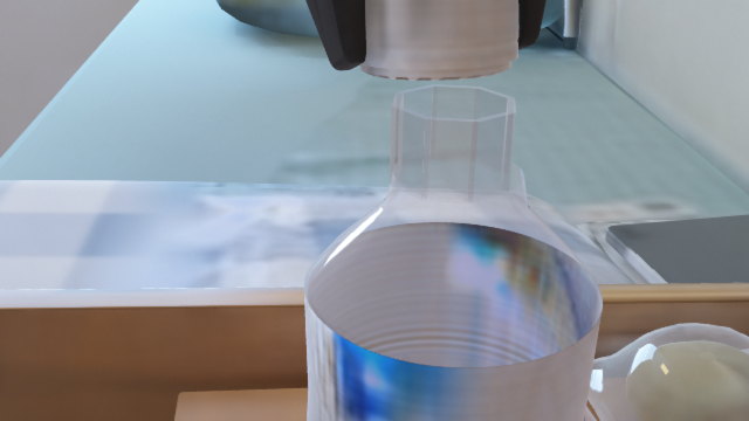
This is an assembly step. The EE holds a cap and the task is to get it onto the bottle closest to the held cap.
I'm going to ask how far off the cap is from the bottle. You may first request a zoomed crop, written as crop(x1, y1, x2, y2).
crop(230, 0, 550, 320)
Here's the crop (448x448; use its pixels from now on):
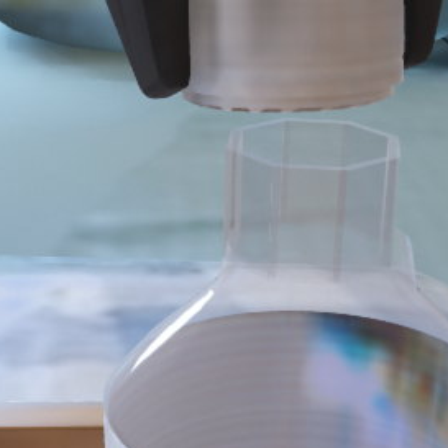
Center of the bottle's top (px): [313, 142]
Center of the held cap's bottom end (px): [287, 97]
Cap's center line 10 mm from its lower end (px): [286, 18]
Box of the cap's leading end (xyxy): [182, 83, 393, 113]
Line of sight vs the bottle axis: 73°
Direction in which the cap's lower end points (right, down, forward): [0.03, 0.95, 0.30]
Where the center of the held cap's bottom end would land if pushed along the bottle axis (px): [285, 146]
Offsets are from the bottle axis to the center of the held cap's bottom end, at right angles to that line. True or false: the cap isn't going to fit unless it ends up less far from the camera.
False
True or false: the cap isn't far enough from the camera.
True
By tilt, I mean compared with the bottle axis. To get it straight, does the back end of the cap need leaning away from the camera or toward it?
Toward the camera
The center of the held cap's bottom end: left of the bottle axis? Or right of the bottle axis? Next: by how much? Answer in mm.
Left, 3.7 mm
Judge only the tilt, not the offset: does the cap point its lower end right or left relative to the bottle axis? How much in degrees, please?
Right, 3°
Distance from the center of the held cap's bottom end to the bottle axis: 4.3 mm
